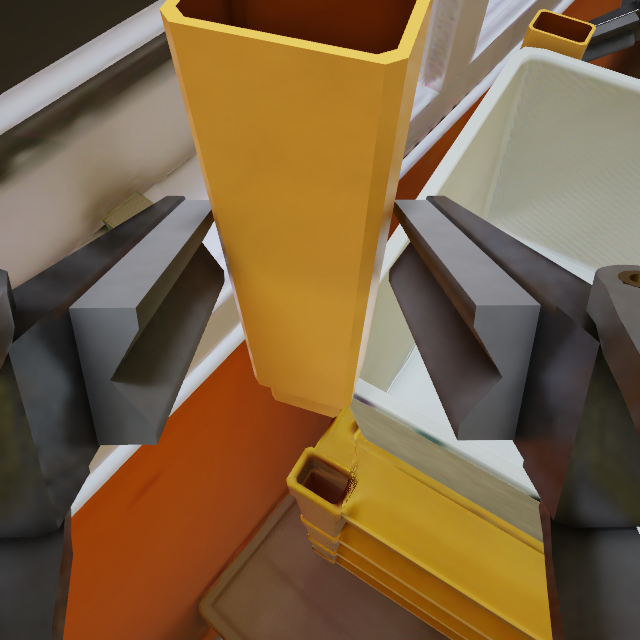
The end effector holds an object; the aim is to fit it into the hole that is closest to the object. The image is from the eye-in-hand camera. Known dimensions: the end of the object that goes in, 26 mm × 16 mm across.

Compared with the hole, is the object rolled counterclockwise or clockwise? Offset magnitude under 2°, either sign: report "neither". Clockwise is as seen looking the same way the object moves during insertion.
Counterclockwise
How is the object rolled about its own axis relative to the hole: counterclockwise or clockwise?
Counterclockwise
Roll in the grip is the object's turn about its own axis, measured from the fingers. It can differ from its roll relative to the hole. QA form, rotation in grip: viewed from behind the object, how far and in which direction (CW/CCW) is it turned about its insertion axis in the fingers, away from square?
18.6° CW
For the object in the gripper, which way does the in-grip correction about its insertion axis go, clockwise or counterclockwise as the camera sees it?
counterclockwise
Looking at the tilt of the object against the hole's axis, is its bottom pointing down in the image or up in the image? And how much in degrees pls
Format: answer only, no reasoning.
1.5° down
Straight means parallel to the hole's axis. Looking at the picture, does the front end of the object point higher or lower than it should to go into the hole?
lower
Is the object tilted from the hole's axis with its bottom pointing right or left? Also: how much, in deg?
1.2° left
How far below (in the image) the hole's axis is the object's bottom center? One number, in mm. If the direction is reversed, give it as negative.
-10.3
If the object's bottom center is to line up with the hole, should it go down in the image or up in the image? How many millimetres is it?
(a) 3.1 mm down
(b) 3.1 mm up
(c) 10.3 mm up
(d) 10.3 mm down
d
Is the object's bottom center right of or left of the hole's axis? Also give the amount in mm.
3.2 mm left
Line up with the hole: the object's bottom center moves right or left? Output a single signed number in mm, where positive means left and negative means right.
-3.2
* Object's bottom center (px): [310, 389]
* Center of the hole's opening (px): [322, 480]
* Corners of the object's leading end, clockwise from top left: [285, 361], [349, 380], [337, 419], [270, 398]
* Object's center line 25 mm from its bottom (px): [310, 361]
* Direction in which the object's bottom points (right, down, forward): [-0.01, 0.50, 0.87]
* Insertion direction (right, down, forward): [0.01, 0.47, 0.88]
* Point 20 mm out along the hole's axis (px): [322, 472]
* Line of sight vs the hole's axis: 10.8°
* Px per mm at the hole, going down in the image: 1.8
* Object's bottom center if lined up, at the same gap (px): [319, 416]
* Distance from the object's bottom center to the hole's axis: 10.8 mm
